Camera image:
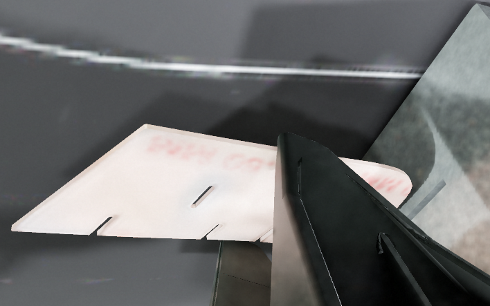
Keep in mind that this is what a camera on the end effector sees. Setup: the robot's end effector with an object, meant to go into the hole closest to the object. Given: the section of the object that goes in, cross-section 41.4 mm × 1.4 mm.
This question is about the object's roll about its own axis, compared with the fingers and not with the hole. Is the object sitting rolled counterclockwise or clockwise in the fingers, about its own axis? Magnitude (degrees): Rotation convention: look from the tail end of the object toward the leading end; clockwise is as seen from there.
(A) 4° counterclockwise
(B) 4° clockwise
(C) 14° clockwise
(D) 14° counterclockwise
B

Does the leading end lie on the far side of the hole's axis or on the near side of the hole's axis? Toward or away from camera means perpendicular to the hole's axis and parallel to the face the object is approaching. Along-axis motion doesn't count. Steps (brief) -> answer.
Leading end at (391, 211), hole at (405, 221)
Gap along the axis ≈ 9.5 mm
Pushed straight in, it lands at (415, 212)
Its miss has a component of 9.3 px to the near side
Scale that way ≈ 2.04 px/mm
Offset = 9.3 / 2.04 = 4.6 mm
Answer: Near side

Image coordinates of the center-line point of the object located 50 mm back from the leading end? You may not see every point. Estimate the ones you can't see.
(245, 203)

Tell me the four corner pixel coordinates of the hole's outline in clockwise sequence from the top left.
(443, 178), (446, 184), (374, 257), (372, 252)

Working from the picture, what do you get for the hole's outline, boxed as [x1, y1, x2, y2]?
[372, 178, 446, 257]

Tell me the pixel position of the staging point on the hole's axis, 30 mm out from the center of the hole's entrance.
(327, 218)

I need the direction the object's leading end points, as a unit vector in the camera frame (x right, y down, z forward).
[0.92, 0.04, 0.39]

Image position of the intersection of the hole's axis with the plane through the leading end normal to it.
(382, 220)

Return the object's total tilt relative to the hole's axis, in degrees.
0°
